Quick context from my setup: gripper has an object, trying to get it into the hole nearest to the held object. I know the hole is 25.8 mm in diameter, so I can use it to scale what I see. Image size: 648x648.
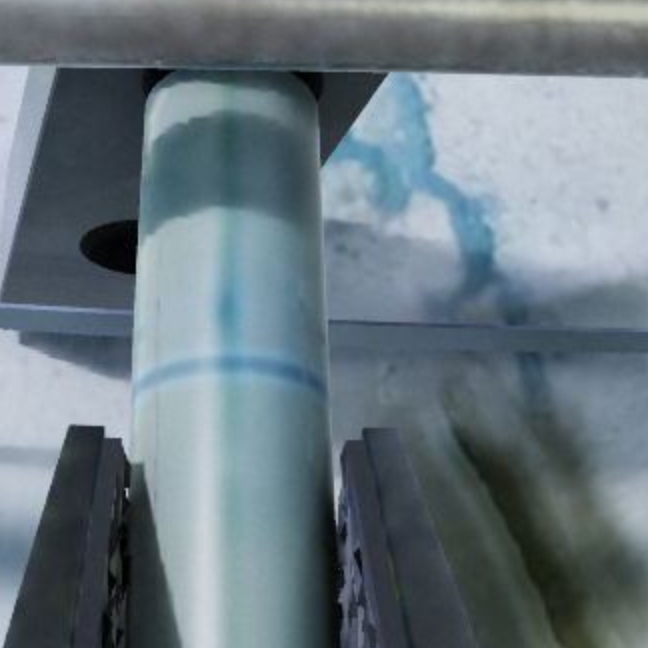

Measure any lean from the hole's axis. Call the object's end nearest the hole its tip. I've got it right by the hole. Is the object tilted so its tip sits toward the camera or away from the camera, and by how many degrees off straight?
Tip away from the camera, 8°

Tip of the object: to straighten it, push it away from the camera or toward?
Toward

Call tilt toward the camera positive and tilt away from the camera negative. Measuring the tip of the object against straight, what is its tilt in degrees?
-8°
